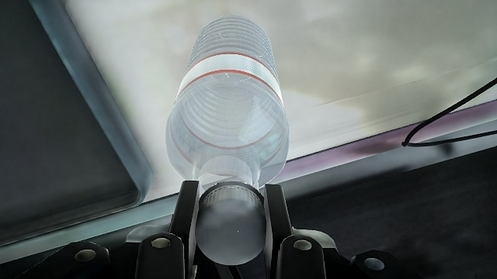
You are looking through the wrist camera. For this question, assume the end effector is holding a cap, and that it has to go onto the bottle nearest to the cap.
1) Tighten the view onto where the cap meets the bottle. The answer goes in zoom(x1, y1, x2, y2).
zoom(180, 149, 310, 279)
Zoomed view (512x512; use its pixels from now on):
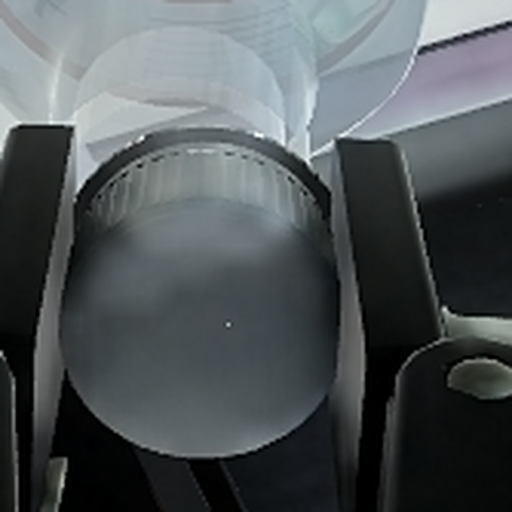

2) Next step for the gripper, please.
Tilt the cap's tail end 13 degrees away from the camera, pivoting on its leading end. Move the cap 3 mm left and 2 mm towards the camera. Then slide it straight on.

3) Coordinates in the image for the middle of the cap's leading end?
[204, 254]

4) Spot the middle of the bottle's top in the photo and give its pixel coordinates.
[175, 191]

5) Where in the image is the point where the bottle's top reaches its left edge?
[62, 186]

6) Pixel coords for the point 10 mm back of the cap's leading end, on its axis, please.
[203, 302]

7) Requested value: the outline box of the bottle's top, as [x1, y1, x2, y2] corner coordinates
[63, 98, 287, 279]

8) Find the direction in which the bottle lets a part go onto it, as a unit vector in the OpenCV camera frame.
[-0.01, -0.48, 0.88]

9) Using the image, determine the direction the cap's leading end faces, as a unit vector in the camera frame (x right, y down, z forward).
[-0.03, -0.27, 0.96]

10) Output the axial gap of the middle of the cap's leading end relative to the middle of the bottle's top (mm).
7

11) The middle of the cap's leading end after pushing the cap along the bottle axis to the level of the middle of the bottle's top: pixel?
[205, 210]

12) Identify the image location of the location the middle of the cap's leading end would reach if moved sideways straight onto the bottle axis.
[172, 234]
